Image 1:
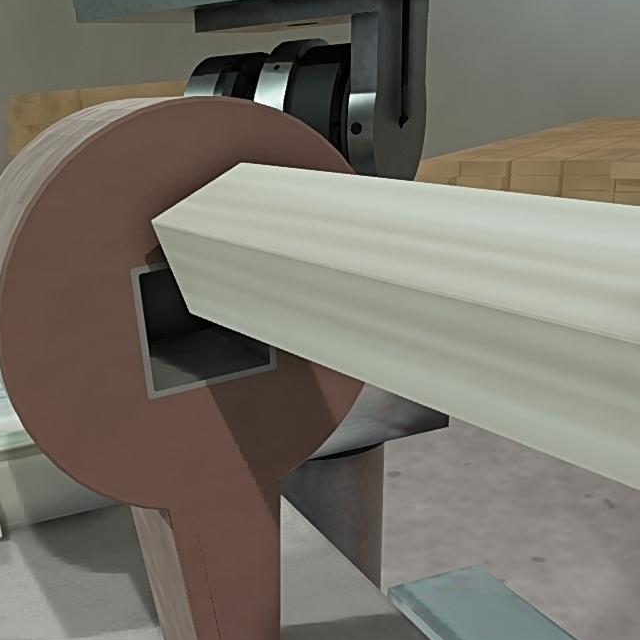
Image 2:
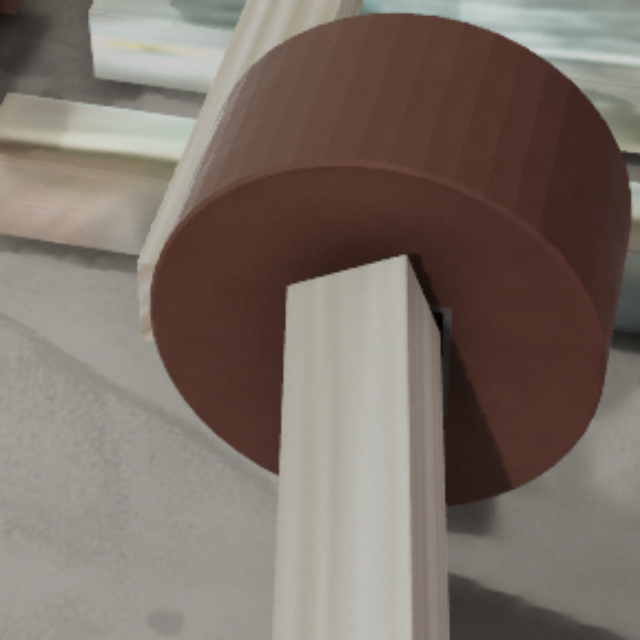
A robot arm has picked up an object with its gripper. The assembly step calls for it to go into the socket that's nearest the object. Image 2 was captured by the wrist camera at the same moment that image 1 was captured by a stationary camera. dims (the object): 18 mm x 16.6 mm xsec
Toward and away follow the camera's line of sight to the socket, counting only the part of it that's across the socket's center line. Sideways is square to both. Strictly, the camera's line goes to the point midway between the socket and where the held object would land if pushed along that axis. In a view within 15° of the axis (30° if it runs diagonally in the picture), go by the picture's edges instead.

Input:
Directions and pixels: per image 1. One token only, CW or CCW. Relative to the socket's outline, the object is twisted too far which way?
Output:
CCW

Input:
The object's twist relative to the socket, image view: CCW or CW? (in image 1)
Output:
CCW

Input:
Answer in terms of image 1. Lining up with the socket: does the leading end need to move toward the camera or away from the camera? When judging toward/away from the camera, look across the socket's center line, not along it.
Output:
away

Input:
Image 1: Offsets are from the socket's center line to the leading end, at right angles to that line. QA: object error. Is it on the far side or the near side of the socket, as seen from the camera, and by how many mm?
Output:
Near side, 8 mm

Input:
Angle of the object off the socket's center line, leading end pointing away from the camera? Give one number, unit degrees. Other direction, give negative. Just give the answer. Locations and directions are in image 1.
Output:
-11
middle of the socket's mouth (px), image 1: (207, 321)
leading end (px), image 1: (215, 238)
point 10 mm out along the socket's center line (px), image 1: (230, 335)
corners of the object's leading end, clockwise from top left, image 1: (149, 220), (241, 161), (273, 255), (189, 313)
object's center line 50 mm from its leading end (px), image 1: (475, 303)
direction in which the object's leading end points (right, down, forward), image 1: [-0.50, -0.31, 0.80]
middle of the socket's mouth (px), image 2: (371, 354)
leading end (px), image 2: (364, 309)
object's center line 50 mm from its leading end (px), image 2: (363, 586)
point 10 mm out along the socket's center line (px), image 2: (357, 399)
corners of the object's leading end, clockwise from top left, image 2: (286, 284), (406, 252), (441, 333), (325, 362)
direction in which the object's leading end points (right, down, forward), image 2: [0.04, -0.82, 0.57]
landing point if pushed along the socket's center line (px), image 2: (373, 280)
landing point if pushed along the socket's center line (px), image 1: (200, 233)

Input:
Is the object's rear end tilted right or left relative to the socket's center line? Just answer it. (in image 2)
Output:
right

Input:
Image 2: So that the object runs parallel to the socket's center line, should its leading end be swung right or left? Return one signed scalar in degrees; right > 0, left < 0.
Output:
12
